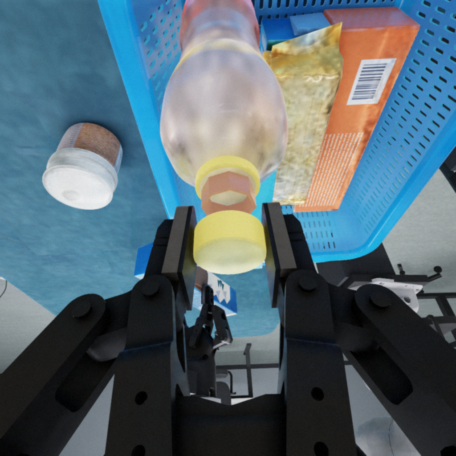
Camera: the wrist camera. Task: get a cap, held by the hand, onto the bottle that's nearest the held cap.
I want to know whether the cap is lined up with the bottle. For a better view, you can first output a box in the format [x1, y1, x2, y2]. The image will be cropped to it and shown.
[180, 160, 310, 290]
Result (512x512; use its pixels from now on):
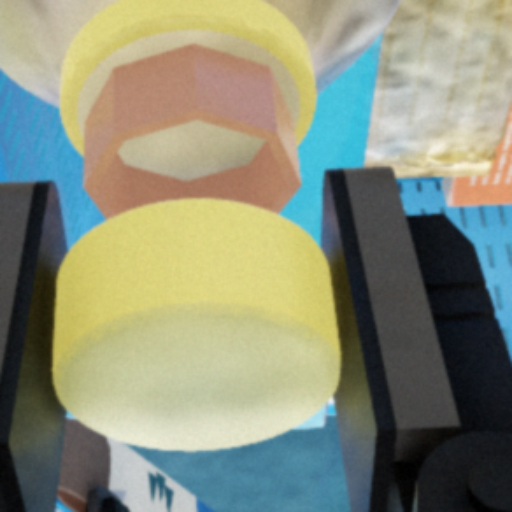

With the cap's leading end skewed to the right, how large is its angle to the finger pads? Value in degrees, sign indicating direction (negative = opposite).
-1

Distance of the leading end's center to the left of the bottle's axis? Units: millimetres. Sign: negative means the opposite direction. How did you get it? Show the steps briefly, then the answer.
Leading end at (193, 279), bottle at (192, 186)
Gap along the axis ≈ 10.0 mm
Pushed straight on, it lands at (189, 207)
Its miss has a component of 4.3 px to the left
Scale that way ≈ 8.92 px/mm
Offset = 4.3 / 8.92 = 0.5 mm
Answer: 0.5

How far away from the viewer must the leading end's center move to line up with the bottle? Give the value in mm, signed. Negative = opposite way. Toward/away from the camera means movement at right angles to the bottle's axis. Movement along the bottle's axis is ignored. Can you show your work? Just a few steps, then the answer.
Leading end at (193, 279), bottle at (192, 186)
Gap along the axis ≈ 10.0 mm
Pushed straight on, it lands at (189, 207)
Its miss has a component of 20.3 px away from the viewer
Scale that way ≈ 5.67 px/mm
Offset = 20.3 / 5.67 = 3.6 mm
Answer: -3.6
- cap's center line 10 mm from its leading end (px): (196, 358)
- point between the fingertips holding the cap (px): (194, 279)
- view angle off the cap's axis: 55°
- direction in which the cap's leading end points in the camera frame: [-0.04, -0.81, 0.59]
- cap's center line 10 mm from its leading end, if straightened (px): (197, 358)
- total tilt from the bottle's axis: 0°
